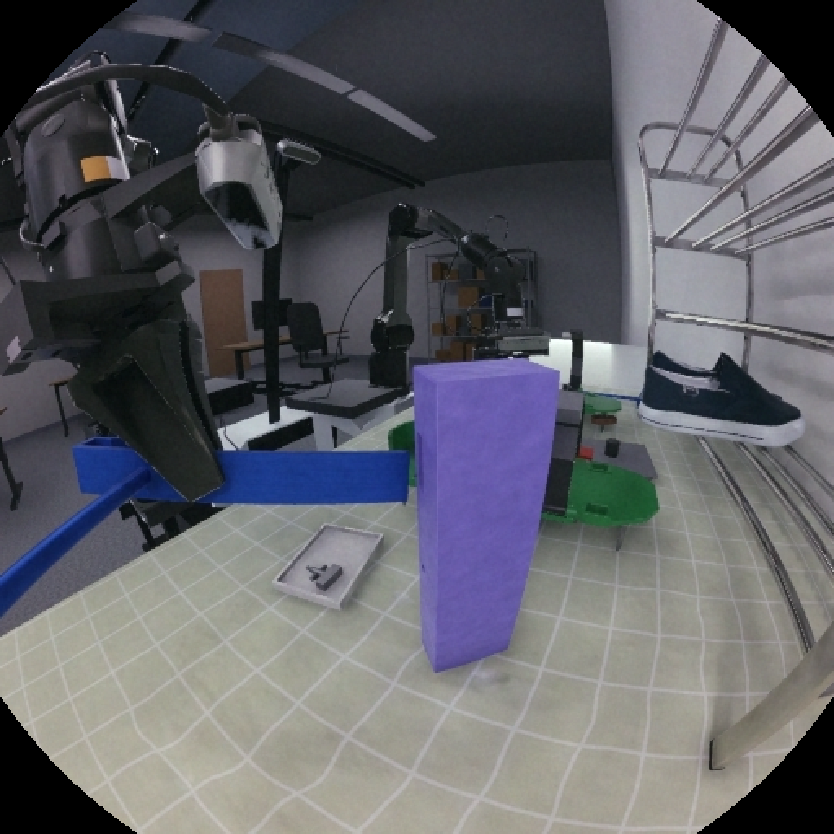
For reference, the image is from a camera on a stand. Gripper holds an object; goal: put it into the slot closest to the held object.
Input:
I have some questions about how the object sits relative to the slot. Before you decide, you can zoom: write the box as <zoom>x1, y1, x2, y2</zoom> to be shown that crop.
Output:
<zoom>190, 290, 490, 590</zoom>
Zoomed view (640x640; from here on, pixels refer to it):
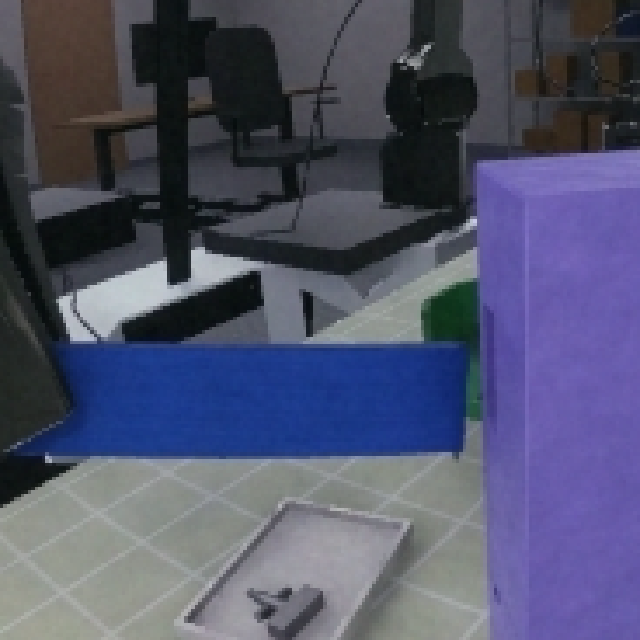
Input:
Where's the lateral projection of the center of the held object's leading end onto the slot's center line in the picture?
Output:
(478, 372)
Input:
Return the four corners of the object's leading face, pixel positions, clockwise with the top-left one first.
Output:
(465, 341), (469, 346), (464, 452), (460, 445)
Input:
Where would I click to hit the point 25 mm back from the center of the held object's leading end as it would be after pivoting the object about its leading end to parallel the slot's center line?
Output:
(348, 416)
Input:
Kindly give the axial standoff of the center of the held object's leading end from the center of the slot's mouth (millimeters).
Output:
2.6
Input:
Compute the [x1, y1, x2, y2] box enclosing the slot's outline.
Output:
[484, 302, 497, 435]
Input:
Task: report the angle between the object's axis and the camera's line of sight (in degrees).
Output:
77
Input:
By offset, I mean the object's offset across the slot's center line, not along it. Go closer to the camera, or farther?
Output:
Closer.
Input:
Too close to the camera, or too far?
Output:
Too far.
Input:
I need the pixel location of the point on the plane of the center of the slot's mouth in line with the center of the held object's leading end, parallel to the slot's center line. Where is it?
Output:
(476, 395)
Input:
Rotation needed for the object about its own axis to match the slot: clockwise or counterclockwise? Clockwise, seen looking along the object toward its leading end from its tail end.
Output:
Clockwise
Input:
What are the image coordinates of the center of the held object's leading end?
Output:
(464, 397)
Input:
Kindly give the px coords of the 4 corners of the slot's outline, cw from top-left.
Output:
(484, 302), (494, 314), (497, 435), (487, 420)
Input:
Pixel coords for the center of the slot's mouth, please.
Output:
(490, 370)
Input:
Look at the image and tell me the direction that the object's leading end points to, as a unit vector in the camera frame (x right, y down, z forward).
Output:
[0.97, 0.01, 0.26]
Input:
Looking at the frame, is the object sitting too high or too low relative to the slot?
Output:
Too low
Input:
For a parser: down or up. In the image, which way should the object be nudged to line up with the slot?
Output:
up
